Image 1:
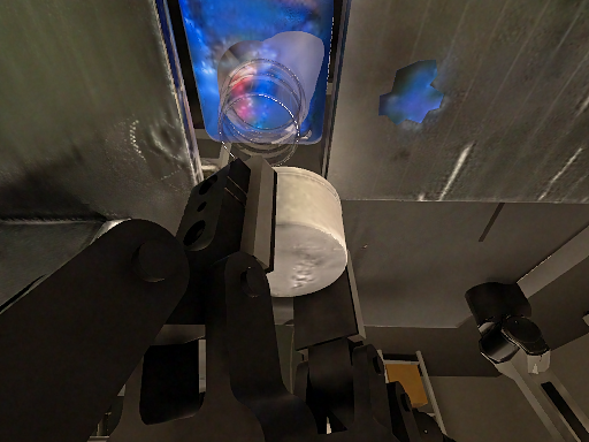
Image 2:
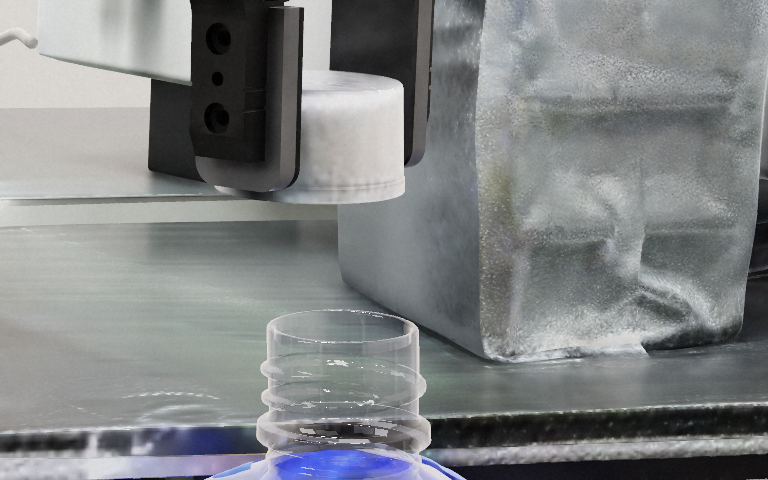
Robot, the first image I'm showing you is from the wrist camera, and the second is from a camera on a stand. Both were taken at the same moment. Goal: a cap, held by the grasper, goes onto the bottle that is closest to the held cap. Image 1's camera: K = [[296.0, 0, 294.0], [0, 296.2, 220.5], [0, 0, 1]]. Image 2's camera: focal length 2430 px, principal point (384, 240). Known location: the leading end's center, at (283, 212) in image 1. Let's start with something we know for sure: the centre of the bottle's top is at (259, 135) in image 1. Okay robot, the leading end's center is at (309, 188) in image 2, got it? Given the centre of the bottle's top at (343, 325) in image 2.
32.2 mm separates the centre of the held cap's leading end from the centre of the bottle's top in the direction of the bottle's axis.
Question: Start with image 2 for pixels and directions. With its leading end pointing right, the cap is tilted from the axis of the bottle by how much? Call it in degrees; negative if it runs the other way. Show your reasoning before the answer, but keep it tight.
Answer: Leading end at (309, 188)
20 mm back along its center line: (311, 95)
If it were straight, that would be at (312, 95)
The difference has a component of 0.9 px left
At about 4.72 px/mm, that's 0.9 / 4.72 = 0.2 mm
Its rear end leans asin(0.2 / 20) = 1° that way, so its leading end points right
Answer: 1
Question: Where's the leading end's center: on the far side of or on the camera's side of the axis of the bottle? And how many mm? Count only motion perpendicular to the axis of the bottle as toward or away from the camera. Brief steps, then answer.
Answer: Image 2: leading end at (309, 188), bottle at (343, 325)
Image 1: leading end at (283, 212), bottle at (259, 135)
Let g be the gap along the axis, d the offset away from image 2's camera, and s the offset to the right in image 2
s ≈ -8.4 mm
In image 2 it looks 28.7 mm out along the axis: 0.98 g + 0.21 d = 28.7
In image 1 it looks 11.0 mm across the axis (right is positive): -0.98 d + 0.17 s = 11.0
Solving: g = 32.0 mm, d = -12.7 mm
Answer: 12.7 mm to the camera's side
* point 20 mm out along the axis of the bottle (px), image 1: (257, 164)
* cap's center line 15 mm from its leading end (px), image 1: (284, 245)
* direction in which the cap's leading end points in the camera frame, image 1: [-0.03, -0.73, 0.68]
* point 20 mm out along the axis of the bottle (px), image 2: (346, 235)
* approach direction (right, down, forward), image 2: [-0.04, 0.98, 0.18]
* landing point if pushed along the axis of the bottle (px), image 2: (304, 336)
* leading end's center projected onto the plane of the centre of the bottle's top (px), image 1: (283, 160)
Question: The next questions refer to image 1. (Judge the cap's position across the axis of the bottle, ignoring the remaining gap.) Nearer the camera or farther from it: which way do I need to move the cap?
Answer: Nearer the camera.
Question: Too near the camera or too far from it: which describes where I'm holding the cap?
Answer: Too far from it.
